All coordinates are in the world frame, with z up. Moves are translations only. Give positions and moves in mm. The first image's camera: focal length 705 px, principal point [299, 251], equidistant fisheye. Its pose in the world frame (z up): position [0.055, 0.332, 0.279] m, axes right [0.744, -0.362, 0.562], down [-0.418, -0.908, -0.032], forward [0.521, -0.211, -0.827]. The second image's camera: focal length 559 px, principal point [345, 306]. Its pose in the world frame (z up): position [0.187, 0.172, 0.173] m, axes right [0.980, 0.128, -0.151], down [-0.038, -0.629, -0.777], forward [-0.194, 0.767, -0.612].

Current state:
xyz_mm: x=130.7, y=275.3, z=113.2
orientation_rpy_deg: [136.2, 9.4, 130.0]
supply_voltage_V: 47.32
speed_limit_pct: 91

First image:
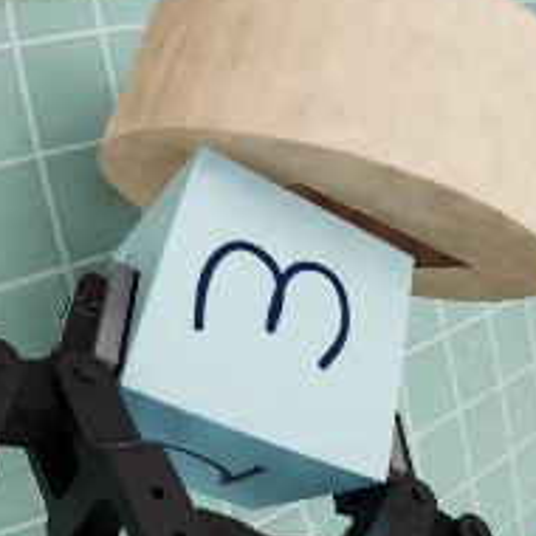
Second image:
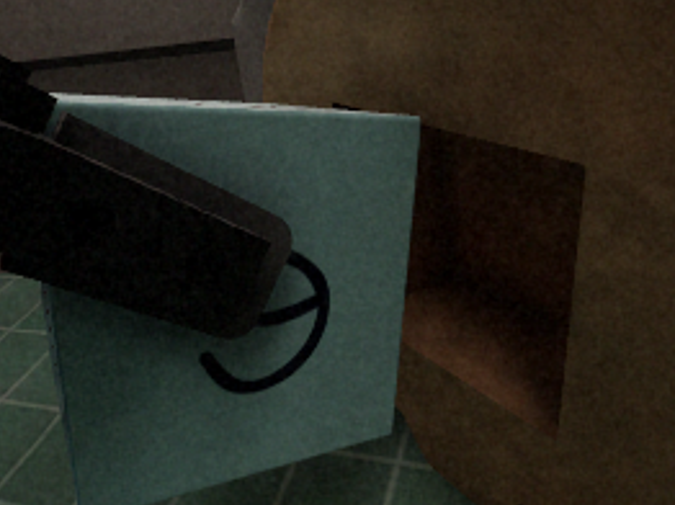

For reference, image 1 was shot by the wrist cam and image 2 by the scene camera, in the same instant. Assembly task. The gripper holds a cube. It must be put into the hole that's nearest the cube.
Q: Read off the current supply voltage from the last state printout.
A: 47.32 V
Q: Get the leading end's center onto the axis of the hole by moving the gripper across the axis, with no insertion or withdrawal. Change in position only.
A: x=18.1, y=-17.4, z=-2.6
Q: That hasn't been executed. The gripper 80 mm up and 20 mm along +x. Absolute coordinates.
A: x=150.7, y=275.3, z=193.2
